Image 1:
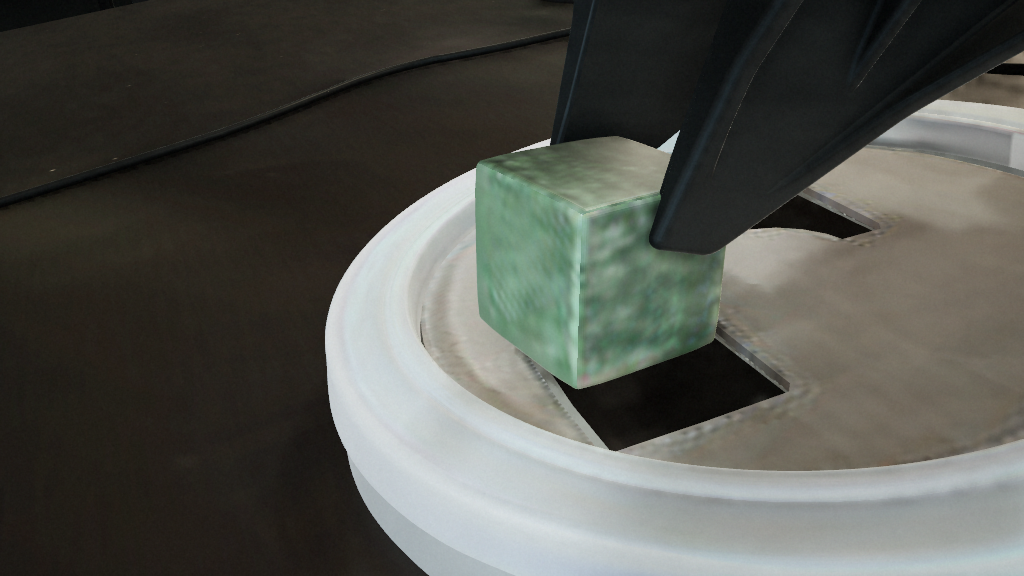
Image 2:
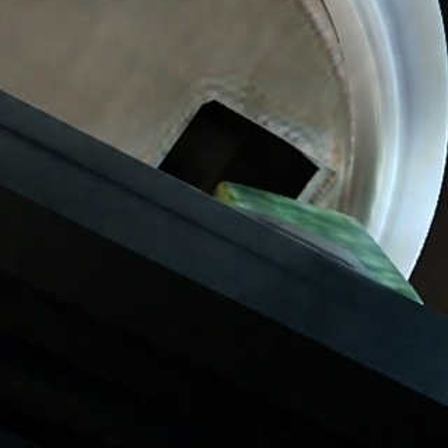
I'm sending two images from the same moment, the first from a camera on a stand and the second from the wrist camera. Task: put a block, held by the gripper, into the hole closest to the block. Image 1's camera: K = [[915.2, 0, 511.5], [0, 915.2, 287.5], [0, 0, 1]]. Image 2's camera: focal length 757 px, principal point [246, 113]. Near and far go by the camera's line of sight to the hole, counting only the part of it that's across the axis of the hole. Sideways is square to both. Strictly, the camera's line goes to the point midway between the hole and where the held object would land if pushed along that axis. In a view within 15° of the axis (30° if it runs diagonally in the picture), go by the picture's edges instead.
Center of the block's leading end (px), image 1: [593, 332]
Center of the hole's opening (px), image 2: [222, 211]
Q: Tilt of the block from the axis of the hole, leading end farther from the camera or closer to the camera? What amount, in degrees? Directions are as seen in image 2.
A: Farther, 8°
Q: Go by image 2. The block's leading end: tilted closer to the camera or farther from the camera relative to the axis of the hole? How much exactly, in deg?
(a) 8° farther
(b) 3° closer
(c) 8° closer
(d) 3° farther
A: a
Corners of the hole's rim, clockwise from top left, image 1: [519, 351], [684, 298], [797, 388], [603, 459]
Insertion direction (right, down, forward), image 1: [0.15, 0.88, 0.46]
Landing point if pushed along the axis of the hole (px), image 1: [599, 373]
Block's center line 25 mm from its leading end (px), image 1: [599, 193]
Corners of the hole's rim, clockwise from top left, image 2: [208, 95], [340, 170], [233, 310], [92, 257]
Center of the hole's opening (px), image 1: [648, 368]
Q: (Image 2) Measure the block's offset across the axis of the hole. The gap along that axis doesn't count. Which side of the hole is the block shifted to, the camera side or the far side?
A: The far side, 9 mm.
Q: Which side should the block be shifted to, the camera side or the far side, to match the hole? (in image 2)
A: The camera side, 9 mm.
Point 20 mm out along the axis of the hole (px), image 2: [261, 276]
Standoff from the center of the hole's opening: 8 mm
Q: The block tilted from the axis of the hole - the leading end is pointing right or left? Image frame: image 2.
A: Right
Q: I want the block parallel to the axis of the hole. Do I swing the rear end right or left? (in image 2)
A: Right
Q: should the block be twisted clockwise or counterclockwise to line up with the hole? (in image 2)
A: clockwise
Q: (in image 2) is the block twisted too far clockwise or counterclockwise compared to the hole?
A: counterclockwise
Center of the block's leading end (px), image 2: [258, 265]
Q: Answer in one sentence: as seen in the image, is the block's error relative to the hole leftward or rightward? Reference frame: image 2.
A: Its error is rightward.
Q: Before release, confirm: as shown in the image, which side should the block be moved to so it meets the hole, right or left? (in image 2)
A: Left
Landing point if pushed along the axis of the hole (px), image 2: [242, 239]
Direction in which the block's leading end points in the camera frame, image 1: [0.00, 0.90, 0.43]
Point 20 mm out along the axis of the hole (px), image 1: [638, 266]
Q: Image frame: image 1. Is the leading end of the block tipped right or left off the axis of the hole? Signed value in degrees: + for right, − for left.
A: -8
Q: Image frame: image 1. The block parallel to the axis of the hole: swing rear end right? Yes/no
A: No
